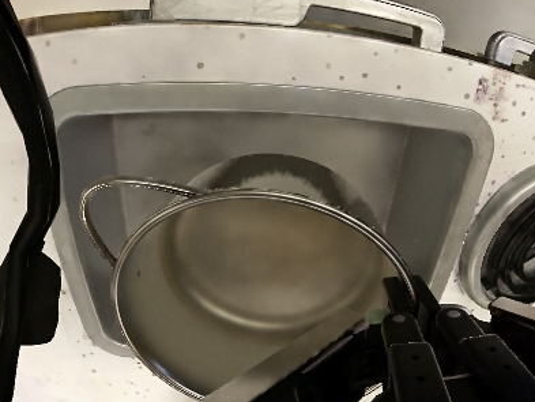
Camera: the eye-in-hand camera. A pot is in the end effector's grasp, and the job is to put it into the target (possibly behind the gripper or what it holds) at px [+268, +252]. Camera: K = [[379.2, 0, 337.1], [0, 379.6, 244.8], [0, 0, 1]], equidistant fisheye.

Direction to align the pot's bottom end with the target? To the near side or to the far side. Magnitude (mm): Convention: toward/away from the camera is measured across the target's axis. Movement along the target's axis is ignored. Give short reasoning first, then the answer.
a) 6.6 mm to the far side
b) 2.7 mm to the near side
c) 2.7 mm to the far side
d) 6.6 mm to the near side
Leading end at (272, 251), target at (268, 252)
Gap along the axis ≈ 8.9 mm
Pushed straight in, it lands at (271, 242)
Its miss has a component of 9.6 px to the near side
Scale that way ≈ 1.46 px/mm
Offset = 9.6 / 1.46 = 6.6 mm
Final answer: a
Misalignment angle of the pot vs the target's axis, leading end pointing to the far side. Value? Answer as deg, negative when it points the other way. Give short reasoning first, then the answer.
Leading end at (272, 251)
50 mm back along its center line: (262, 316)
If it were straight, that would be at (284, 318)
The difference has a component of 3.5 px to the near side
At about 1.6 px/mm, that's 3.5 / 1.6 = 2.2 mm
Its rear end leans asin(2.2 / 50) = 3° that way, so its leading end points to the far side
Final answer: 3
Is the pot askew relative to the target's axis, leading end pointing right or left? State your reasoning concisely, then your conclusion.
Leading end at (272, 251)
50 mm back along its center line: (262, 316)
If it were straight, that would be at (284, 318)
The difference has a component of 20.6 px left
At about 2.29 px/mm, that's 20.6 / 2.29 = 9.0 mm
Its rear end leans asin(9.0 / 50) = 10° that way, so its leading end points right
Final answer: right
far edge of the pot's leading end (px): (282, 320)
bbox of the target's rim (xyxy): [51, 117, 480, 346]
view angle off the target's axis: 36 deg
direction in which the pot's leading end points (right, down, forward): [-0.05, -0.55, 0.83]
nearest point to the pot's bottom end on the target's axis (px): (269, 261)
